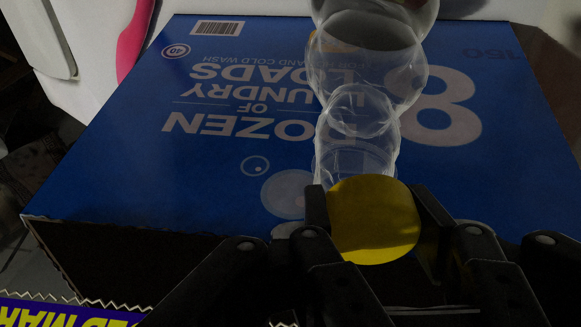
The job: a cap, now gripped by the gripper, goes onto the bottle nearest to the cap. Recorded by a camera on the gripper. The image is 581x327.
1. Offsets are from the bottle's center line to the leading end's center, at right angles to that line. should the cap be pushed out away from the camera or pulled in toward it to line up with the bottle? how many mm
pushed out away from the camera, 1 mm
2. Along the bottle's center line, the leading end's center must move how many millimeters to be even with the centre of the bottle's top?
5 mm
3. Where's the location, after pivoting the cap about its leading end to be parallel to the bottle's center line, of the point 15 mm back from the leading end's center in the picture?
(364, 238)
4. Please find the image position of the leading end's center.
(366, 206)
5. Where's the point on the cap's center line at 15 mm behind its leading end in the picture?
(373, 237)
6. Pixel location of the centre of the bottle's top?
(349, 196)
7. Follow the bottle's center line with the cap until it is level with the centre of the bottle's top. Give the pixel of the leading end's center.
(366, 196)
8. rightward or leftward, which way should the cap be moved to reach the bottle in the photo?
leftward
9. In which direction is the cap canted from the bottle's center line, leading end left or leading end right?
Left
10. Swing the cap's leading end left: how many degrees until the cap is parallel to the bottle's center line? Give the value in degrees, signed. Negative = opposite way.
-11
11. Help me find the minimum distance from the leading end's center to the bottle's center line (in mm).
7 mm
